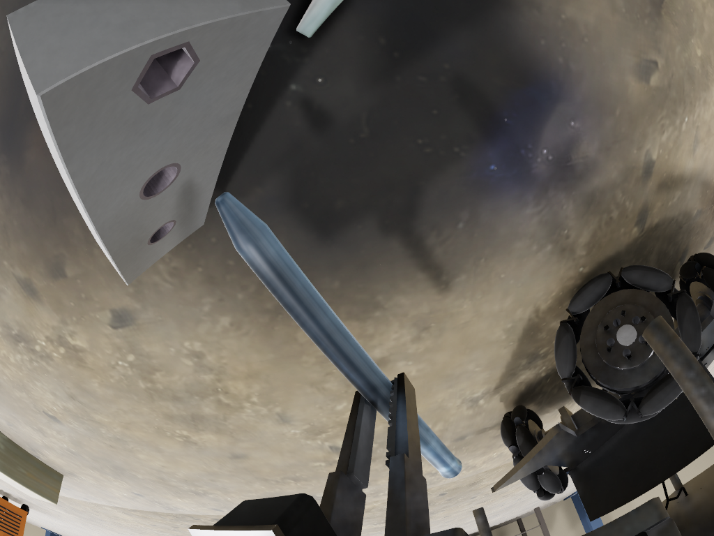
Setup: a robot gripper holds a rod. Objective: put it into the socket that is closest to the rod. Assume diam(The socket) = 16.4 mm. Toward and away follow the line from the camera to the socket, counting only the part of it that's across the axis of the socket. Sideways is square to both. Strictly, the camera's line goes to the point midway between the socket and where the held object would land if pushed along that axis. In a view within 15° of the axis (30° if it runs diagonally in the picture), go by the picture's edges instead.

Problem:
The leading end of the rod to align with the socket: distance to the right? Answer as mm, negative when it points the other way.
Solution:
-14.5

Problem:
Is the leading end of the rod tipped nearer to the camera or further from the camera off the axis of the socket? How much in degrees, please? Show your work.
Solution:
If it were straight, the rod would be seen about 75° from end-on
It's seen about 89° from end-on
Its tail end leans 89 - 75 = 14° further from the camera, so its leading end points nearer to the camera
Answer: nearer, 14°
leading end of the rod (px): (220, 195)
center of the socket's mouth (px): (160, 181)
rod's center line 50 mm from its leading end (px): (299, 297)
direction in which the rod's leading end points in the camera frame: [-0.53, -0.76, -0.38]
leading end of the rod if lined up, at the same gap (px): (192, 223)
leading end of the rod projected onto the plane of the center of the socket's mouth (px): (187, 154)
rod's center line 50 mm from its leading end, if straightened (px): (308, 299)
